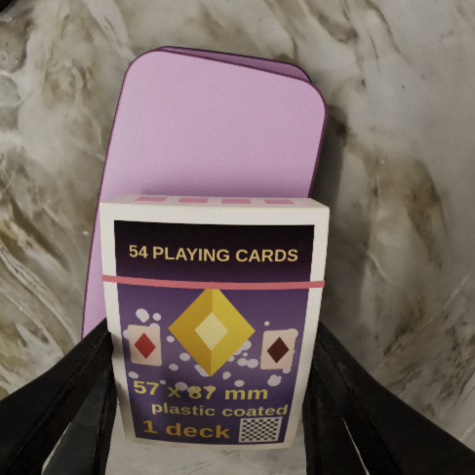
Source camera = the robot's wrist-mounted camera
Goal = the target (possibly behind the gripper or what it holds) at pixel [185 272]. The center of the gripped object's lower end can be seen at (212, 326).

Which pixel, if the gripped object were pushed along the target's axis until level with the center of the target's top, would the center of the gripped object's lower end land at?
(213, 318)
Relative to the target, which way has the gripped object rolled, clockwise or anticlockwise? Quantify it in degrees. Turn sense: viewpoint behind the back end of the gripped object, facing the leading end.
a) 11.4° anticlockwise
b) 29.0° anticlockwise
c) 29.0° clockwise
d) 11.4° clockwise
a
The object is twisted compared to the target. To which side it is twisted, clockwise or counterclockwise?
Counterclockwise
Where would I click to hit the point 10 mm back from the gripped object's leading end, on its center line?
(211, 341)
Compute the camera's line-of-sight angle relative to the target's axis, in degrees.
21.4
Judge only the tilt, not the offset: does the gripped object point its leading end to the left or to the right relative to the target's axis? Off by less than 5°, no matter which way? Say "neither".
neither
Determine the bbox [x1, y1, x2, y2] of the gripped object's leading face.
[121, 193, 311, 414]
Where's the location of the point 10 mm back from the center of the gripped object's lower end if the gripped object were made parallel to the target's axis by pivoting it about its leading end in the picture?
(211, 341)
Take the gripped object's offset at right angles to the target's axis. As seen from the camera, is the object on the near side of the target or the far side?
far
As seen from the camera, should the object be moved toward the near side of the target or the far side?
near
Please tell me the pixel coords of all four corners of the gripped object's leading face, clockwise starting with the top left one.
(121, 193), (311, 197), (285, 414), (136, 409)
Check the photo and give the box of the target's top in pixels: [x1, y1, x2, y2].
[76, 42, 334, 432]
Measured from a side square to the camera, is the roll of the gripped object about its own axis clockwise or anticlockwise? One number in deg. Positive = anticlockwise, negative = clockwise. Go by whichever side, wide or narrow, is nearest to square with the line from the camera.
2.0
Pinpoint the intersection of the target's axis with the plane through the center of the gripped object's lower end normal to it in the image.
(183, 278)
